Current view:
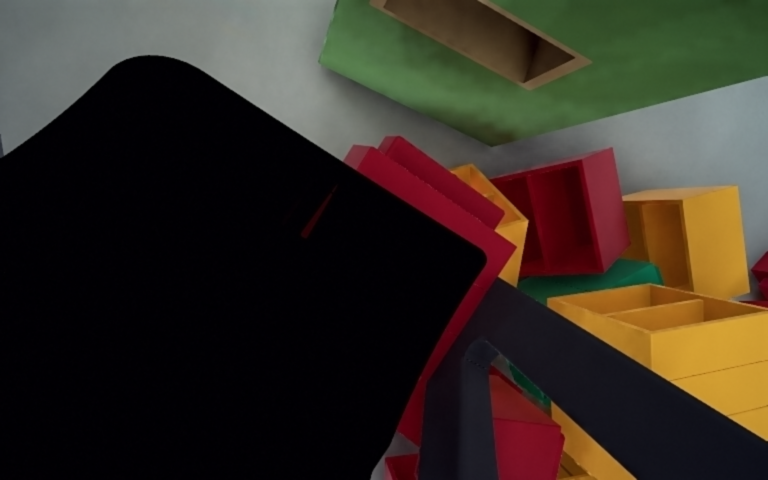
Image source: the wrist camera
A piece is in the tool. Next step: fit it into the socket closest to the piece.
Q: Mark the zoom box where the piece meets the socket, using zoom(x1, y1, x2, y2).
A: zoom(300, 0, 760, 460)
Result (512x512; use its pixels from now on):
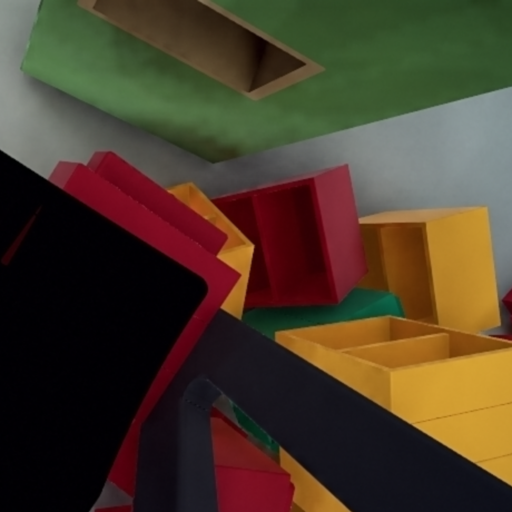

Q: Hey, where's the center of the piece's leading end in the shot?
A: (163, 192)

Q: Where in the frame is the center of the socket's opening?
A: (194, 35)

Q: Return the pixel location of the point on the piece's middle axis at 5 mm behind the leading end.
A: (146, 219)

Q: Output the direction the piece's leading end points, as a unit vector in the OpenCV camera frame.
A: [0.54, -0.84, -0.06]

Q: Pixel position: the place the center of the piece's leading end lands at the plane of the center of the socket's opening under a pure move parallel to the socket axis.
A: (220, 45)

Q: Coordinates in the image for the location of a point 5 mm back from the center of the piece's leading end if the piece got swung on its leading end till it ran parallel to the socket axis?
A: (152, 221)

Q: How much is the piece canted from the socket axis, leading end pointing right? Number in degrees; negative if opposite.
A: 12

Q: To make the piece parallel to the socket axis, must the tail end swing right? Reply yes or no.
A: Yes

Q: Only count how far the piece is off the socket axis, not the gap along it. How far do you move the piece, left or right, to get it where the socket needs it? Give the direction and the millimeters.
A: 4 mm left

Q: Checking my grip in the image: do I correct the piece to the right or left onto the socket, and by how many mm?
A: Left, 4 mm

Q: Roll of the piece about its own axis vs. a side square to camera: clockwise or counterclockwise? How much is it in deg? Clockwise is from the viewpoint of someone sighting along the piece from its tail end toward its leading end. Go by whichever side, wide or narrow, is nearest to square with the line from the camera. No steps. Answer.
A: Clockwise, 22°

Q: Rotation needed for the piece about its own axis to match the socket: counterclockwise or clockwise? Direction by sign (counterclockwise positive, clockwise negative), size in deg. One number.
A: 4

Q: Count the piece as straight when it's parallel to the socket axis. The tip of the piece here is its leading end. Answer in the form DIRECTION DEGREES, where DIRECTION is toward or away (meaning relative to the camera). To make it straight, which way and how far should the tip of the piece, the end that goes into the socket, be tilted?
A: away 4

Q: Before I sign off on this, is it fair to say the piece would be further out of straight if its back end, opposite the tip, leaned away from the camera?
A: Yes
